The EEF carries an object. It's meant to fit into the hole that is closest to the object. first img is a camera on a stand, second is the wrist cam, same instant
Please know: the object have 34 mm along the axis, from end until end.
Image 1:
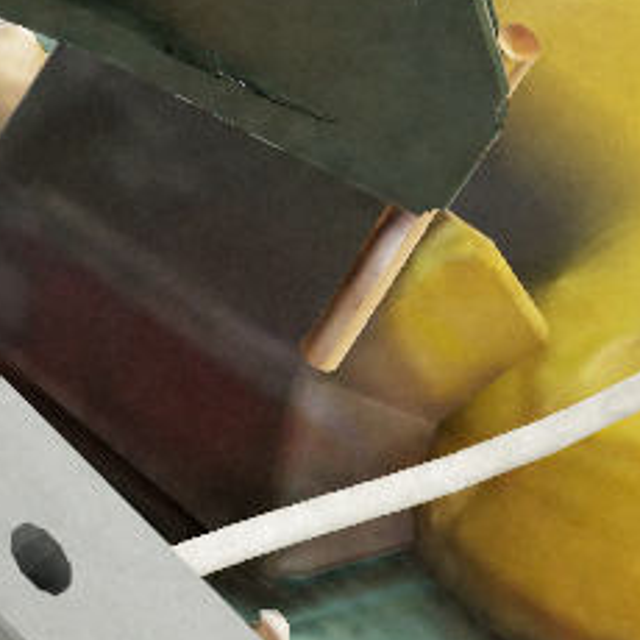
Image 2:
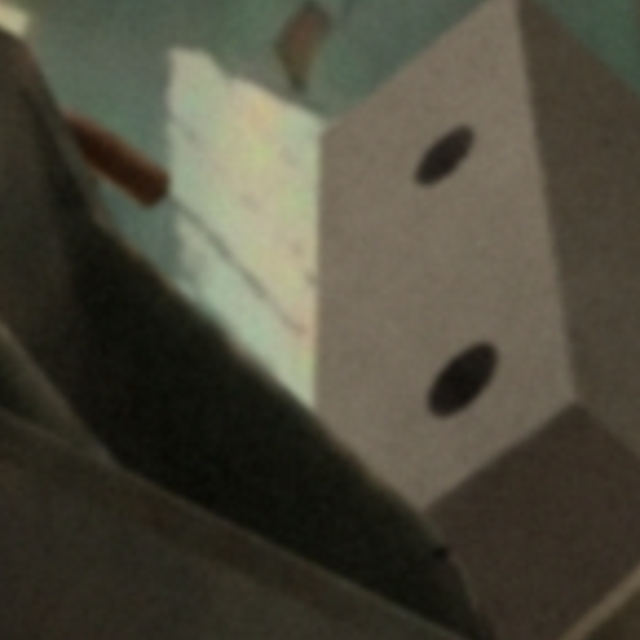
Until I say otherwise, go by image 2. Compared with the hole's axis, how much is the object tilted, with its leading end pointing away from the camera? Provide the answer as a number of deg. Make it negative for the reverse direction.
14

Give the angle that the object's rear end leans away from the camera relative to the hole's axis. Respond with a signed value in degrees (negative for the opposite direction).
-14

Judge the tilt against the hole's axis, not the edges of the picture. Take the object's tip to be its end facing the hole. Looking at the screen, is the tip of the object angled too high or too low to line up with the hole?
Too high

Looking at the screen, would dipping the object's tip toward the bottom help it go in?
Yes

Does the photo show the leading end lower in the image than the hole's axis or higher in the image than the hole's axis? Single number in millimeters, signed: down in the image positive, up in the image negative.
4.8

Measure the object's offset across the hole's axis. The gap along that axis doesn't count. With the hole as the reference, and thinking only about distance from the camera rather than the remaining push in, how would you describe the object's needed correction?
Closer to the camera

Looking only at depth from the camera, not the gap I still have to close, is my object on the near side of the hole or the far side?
It's on the far side.

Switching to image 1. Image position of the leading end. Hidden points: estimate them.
(316, 358)

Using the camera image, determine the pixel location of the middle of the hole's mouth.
(41, 558)

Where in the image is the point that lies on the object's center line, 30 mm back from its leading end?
(501, 68)

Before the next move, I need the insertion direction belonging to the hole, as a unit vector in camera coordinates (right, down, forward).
[-0.71, 0.57, 0.41]

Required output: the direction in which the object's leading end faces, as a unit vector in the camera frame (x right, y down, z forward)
[-0.48, 0.77, 0.41]

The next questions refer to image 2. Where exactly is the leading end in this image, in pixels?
(157, 189)

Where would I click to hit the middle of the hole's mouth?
(462, 379)

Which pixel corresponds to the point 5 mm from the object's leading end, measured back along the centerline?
(111, 164)

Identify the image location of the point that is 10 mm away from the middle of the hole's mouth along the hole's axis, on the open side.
(376, 303)

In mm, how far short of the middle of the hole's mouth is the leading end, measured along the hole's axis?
28.3 mm

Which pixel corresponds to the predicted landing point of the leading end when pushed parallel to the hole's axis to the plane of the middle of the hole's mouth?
(400, 402)

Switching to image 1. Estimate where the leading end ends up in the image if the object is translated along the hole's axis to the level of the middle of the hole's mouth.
(83, 542)

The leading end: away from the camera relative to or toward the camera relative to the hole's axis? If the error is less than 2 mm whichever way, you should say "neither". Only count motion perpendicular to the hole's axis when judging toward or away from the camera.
away

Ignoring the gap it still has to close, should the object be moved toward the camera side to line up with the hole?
Yes
